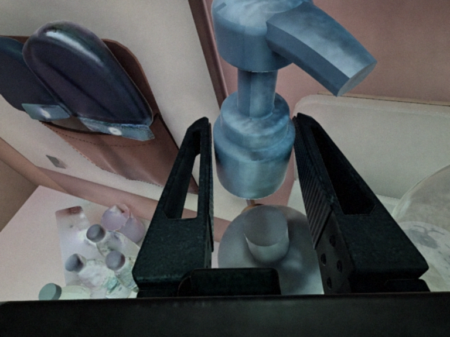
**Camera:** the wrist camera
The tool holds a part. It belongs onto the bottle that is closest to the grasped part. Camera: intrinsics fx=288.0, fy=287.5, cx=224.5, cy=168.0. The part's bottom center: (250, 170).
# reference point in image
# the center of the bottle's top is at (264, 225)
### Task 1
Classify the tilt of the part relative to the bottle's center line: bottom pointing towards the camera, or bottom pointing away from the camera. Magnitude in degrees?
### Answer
Away, 2°

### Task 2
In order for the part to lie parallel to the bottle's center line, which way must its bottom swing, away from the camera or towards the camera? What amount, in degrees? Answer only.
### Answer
Towards, 2°

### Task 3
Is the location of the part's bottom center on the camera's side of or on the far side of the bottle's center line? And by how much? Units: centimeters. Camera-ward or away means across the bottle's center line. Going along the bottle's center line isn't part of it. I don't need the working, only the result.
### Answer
Far side, 0.65 cm

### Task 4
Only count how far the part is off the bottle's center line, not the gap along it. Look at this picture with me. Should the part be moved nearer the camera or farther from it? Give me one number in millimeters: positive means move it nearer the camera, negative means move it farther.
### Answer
+6.5 mm

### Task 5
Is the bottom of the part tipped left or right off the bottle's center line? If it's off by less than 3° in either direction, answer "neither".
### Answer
Left

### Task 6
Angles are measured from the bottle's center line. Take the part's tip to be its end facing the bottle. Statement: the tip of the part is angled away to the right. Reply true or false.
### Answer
false

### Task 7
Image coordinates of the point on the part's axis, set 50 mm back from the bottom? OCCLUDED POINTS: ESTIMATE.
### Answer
(257, 71)

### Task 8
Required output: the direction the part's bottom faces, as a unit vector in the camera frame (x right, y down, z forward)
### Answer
[0.03, 0.57, 0.82]

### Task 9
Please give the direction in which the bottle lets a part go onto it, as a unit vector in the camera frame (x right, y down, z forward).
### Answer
[0.20, 0.58, 0.79]

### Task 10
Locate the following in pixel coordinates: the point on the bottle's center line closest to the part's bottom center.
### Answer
(254, 182)

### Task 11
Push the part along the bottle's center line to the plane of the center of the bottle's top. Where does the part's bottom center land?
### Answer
(261, 214)
